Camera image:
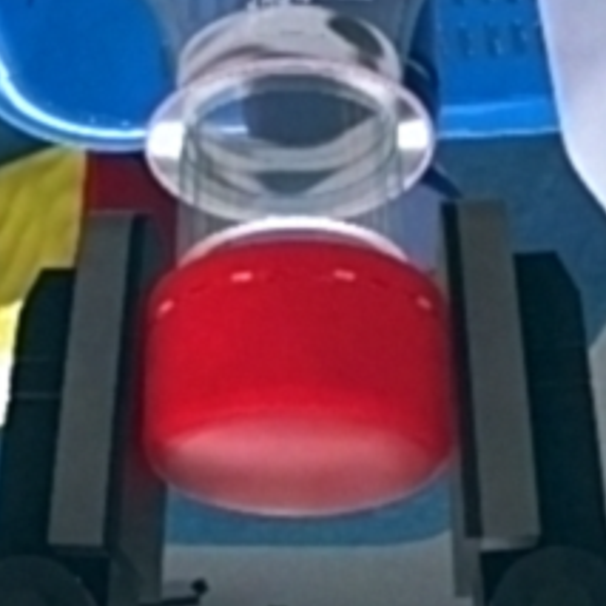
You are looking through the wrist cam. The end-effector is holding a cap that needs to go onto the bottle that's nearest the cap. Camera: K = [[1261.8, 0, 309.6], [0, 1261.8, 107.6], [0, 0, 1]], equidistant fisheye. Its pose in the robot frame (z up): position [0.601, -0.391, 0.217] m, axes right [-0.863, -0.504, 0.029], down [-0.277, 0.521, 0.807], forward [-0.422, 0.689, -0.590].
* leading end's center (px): (297, 316)
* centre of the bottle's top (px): (293, 278)
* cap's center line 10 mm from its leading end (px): (297, 404)
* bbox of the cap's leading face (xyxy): [149, 237, 445, 380]
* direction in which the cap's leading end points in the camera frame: [-0.01, -0.79, 0.62]
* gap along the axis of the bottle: 6.1 mm
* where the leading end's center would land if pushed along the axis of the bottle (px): (295, 264)
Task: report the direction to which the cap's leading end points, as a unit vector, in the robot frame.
[-0.03, 0.02, -1.00]
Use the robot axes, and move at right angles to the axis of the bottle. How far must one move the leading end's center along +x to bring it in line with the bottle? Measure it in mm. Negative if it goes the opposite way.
-1.3
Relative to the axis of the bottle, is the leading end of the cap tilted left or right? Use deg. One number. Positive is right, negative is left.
1.2
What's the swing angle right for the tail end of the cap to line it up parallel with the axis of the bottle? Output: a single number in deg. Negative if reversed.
1.2
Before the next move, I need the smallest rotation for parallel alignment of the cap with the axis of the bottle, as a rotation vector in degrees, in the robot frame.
[-1, -2, 0]
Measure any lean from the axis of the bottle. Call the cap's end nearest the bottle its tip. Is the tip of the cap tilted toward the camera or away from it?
away
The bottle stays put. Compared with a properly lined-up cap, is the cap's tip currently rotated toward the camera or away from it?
The tip is rotated 1.9° away from the camera.
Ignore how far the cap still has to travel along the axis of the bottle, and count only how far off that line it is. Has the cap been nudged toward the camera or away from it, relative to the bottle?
Toward it
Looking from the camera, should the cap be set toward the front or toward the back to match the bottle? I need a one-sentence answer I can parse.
It should be set toward the back.
